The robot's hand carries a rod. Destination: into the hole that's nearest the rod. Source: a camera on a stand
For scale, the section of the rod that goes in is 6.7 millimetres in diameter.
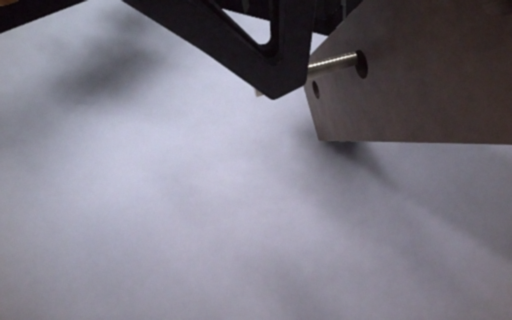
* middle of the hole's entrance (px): [360, 64]
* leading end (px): [355, 57]
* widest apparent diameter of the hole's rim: 30 px
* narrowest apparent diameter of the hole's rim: 13 px
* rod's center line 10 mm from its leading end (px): [330, 65]
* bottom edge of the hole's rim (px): [363, 78]
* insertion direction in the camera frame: [0.95, -0.29, 0.06]
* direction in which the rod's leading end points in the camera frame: [0.96, -0.28, 0.04]
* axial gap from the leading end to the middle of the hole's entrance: 2 mm
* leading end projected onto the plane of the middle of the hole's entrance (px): [360, 56]
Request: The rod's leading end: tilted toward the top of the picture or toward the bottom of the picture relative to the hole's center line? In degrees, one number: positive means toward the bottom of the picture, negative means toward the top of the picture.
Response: 0
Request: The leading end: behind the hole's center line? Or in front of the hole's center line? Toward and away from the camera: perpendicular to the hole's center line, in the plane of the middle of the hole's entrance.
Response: in front
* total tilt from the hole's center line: 1 degree
